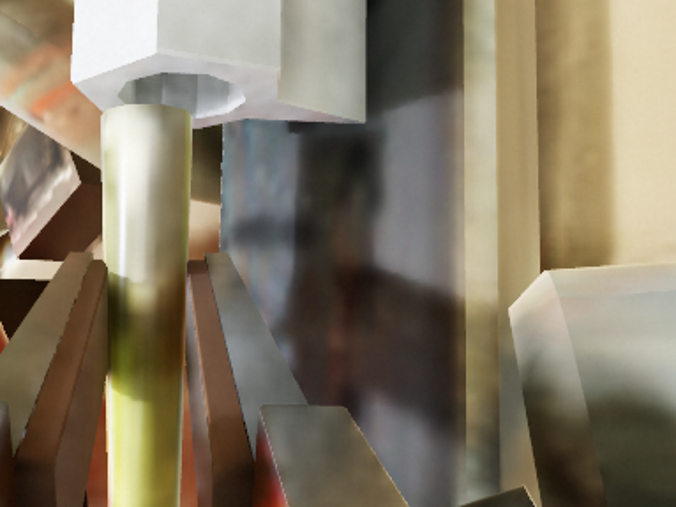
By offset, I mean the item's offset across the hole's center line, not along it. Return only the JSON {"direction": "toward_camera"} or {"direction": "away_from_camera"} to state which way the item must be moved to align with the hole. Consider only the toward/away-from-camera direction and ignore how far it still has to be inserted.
{"direction": "toward_camera"}

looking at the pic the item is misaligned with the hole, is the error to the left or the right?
to the left

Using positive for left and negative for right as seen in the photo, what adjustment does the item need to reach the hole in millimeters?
-5 mm

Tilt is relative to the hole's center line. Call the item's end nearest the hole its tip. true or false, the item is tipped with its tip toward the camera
true

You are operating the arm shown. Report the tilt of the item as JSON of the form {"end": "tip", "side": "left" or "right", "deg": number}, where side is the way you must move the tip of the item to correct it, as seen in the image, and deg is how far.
{"end": "tip", "side": "right", "deg": 2}

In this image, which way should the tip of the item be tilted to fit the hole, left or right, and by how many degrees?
Right, 2 degrees
